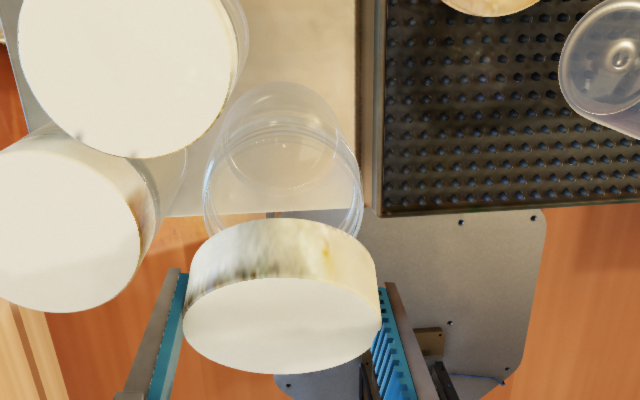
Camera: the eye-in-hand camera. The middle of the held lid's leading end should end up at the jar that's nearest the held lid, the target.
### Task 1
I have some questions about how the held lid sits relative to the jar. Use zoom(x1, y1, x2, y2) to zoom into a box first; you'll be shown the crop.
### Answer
zoom(100, 30, 470, 400)
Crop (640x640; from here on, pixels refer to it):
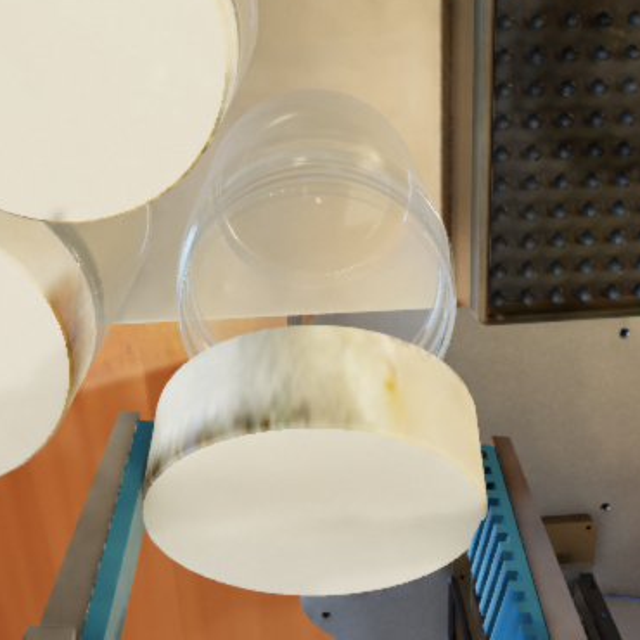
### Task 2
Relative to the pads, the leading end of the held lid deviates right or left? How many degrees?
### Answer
0°
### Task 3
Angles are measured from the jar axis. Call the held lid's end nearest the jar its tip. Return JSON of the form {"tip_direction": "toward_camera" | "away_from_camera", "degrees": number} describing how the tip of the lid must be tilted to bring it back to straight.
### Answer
{"tip_direction": "away_from_camera", "degrees": 24}
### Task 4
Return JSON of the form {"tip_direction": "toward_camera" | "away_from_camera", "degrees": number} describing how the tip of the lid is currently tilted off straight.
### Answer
{"tip_direction": "toward_camera", "degrees": 24}
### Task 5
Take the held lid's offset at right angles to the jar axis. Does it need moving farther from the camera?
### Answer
No.
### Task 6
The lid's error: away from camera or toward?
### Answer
Away from the camera.
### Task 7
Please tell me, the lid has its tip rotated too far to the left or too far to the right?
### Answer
Too far to the right.
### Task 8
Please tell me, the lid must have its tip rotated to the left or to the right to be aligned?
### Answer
To the left.
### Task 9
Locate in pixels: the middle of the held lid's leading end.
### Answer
(318, 427)
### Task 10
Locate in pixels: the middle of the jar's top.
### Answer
(318, 318)
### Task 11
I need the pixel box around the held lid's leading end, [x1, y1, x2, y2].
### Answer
[157, 324, 475, 506]
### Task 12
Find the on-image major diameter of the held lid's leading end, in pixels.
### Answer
319 px
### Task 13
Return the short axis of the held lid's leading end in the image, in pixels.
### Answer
181 px
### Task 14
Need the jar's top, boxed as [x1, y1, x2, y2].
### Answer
[180, 185, 454, 434]
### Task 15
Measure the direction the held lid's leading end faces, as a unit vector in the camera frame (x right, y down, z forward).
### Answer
[-0.03, -0.73, 0.68]
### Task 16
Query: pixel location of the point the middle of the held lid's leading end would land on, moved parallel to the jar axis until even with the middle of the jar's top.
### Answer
(317, 392)
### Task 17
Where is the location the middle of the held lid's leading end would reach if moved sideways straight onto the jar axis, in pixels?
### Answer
(319, 349)
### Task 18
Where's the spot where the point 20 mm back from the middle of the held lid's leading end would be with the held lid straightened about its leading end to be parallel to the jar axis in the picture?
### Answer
(319, 489)
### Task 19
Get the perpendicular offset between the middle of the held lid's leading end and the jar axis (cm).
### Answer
1.70 cm
